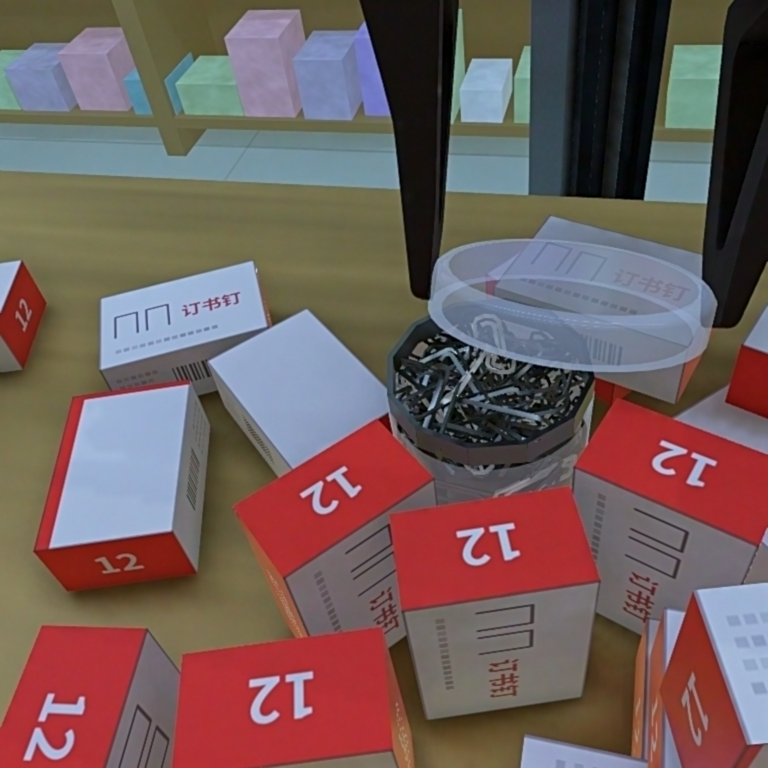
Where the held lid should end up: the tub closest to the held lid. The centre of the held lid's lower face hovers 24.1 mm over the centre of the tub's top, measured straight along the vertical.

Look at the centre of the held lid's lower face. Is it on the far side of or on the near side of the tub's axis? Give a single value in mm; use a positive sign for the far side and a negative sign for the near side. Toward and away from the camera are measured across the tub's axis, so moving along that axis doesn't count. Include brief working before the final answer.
Lower end at (564, 315), tub at (487, 366)
Gap along the axis ≈ 24.1 mm
Pushed straight on, it lands at (559, 395)
Its miss has a component of 27.8 px to the near side
Scale that way ≈ 3.17 px/mm
Offset = 27.8 / 3.17 = 8.8 mm
Final answer: -8.8
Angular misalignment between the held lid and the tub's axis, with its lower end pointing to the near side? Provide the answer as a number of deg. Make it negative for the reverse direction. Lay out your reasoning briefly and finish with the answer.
If it were straight, the held lid would be seen about 48° from end-on
It's seen about 71° from end-on
Its tail end leans 71 - 48 = 23° to the far side, so its lower end points to the near side
Final answer: 23
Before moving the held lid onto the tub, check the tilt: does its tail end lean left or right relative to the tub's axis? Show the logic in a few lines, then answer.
Lower end at (564, 315)
10 mm back along its center line: (571, 268)
If it were straight, that would be at (566, 277)
The difference has a component of 6.0 px right
At about 5.23 px/mm, that's 6.0 / 5.23 = 1.1 mm
Its tail end leans asin(1.1 / 10) = 6° that way, so its lower end points left
Final answer: Right
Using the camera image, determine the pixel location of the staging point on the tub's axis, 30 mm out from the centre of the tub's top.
(483, 267)
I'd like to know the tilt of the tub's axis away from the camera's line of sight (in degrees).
44 degrees
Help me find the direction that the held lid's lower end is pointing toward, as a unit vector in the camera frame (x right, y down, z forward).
[-0.05, 0.91, 0.42]
